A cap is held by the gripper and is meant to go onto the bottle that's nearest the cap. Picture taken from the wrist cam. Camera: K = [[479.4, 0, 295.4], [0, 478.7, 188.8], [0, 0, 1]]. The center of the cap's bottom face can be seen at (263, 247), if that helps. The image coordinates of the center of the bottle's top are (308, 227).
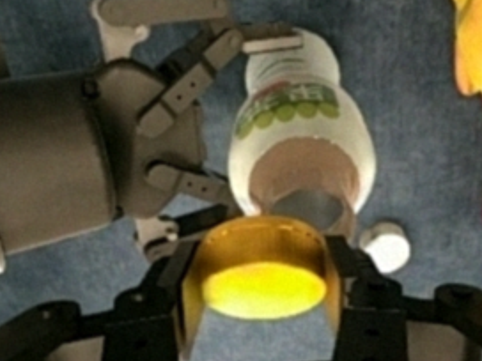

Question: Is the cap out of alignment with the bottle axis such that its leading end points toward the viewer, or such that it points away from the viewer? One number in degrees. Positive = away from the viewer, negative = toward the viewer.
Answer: -25
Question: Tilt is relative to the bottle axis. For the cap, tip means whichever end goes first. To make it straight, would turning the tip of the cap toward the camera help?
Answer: No
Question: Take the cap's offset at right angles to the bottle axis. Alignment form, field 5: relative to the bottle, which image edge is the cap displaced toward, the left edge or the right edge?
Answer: Left edge
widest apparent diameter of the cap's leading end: 121 px
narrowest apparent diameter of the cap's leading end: 61 px
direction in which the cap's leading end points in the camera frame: [-0.05, -0.80, 0.60]
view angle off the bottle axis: 33 deg
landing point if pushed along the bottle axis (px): (263, 231)
